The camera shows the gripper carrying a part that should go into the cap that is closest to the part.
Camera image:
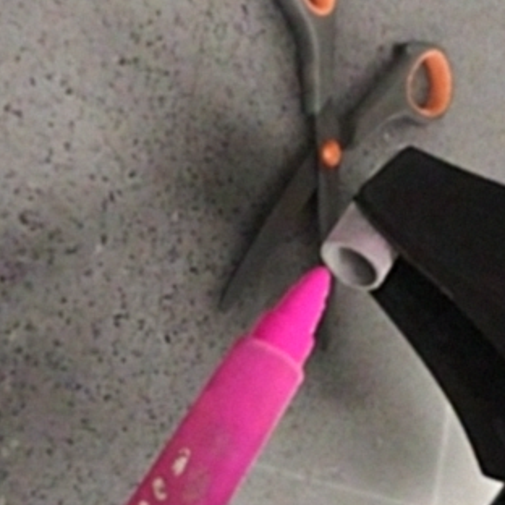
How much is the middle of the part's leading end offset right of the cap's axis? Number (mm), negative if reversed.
-4.6
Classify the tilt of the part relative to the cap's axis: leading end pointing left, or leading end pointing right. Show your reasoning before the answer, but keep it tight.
Leading end at (324, 269)
50 mm back along its center line: (203, 465)
If it were straight, that would be at (193, 461)
The difference has a component of 11.2 px right
At about 5.49 px/mm, that's 11.2 / 5.49 = 2.0 mm
Its rear end leans asin(2.0 / 50) = 2° that way, so its leading end points left
=> left
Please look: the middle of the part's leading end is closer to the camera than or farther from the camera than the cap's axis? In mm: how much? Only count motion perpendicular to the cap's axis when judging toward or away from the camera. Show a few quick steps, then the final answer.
Leading end at (324, 269), cap at (351, 266)
Gap along the axis ≈ 6.7 mm
Pushed straight in, it lands at (339, 246)
Its miss has a component of 9.7 px closer to the camera
Scale that way ≈ 2.51 px/mm
Offset = 9.7 / 2.51 = 3.9 mm
=> 3.9 mm closer
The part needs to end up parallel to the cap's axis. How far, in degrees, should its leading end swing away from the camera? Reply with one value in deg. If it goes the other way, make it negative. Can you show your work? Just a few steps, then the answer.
If it were straight, the part would be seen about 59° from end-on
It's seen about 57° from end-on
Its rear end leans 59 - 57 = 2° closer to the camera, so its leading end points farther from the camera
=> -2
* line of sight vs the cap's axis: 57°
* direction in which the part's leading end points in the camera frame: [0.47, -0.68, 0.57]
